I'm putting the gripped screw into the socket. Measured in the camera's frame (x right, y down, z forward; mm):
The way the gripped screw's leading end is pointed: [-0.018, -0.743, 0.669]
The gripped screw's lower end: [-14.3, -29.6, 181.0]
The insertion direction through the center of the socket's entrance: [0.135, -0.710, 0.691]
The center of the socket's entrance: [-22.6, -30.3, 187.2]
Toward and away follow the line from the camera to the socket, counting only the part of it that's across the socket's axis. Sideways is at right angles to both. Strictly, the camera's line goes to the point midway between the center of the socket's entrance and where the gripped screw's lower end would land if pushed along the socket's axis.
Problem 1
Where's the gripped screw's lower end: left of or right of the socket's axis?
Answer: Right

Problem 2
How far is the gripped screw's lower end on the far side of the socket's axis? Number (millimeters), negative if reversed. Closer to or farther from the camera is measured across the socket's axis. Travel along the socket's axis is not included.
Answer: -7

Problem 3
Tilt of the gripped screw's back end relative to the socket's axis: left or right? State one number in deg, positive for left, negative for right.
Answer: -9
